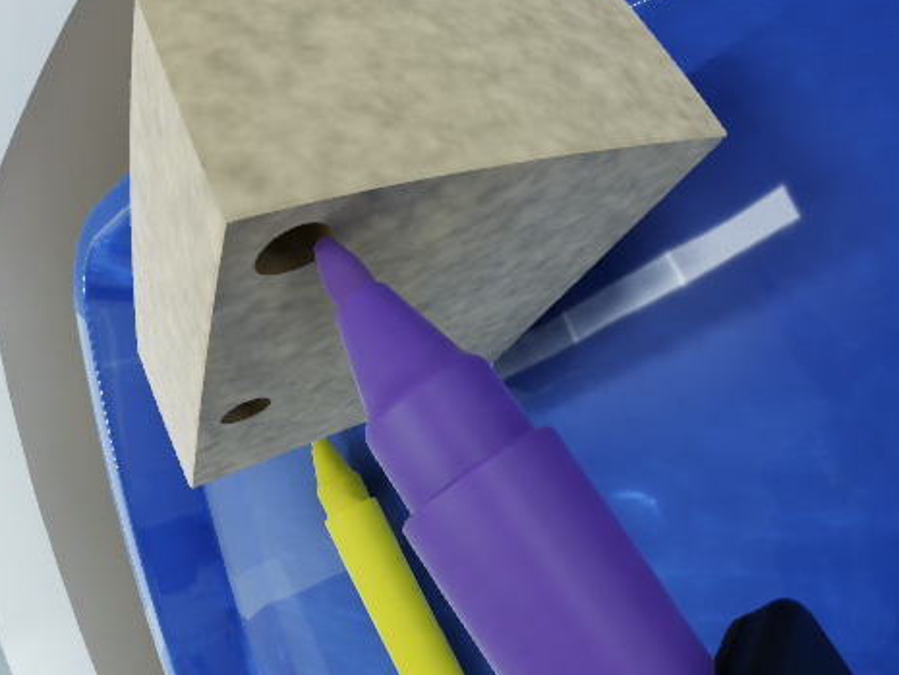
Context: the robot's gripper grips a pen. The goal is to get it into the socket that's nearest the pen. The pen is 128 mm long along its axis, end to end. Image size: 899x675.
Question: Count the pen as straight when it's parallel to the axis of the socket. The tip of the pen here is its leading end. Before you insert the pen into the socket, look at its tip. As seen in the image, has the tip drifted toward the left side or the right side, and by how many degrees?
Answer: The left side, 7 degrees
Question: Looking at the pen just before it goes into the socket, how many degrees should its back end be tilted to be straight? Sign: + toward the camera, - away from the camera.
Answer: -5°
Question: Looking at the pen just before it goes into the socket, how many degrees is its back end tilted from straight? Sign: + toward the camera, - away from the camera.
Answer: +5°
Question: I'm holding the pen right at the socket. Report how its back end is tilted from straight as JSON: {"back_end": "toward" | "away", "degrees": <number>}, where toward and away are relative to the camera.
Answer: {"back_end": "toward", "degrees": 5}
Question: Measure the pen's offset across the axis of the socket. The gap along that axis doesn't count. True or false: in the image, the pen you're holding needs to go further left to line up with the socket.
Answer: True
